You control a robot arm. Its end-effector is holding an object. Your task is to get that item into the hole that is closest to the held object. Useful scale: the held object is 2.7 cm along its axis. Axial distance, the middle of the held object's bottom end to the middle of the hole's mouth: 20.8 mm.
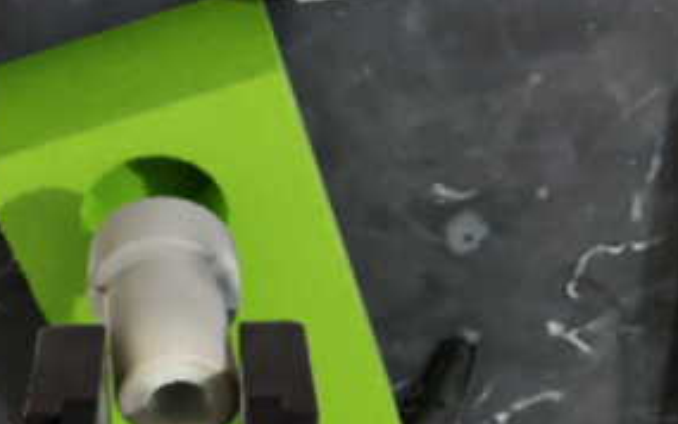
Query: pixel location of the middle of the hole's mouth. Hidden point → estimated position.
(154, 218)
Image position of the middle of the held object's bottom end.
(163, 255)
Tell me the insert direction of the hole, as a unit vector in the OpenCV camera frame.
[-0.06, -0.57, 0.82]
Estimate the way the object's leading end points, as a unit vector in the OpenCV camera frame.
[0.01, -0.58, 0.81]
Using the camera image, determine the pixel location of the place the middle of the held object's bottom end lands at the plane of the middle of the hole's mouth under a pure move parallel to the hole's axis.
(153, 167)
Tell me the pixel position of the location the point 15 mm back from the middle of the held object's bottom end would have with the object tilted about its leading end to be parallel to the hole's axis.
(171, 328)
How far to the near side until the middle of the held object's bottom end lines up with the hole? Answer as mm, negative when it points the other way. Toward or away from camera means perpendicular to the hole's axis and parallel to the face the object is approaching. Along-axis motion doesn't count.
-9.3
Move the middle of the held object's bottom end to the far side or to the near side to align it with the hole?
far side
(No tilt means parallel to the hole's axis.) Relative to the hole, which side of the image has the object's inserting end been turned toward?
Right
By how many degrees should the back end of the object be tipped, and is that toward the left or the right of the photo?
4°, toward the right.
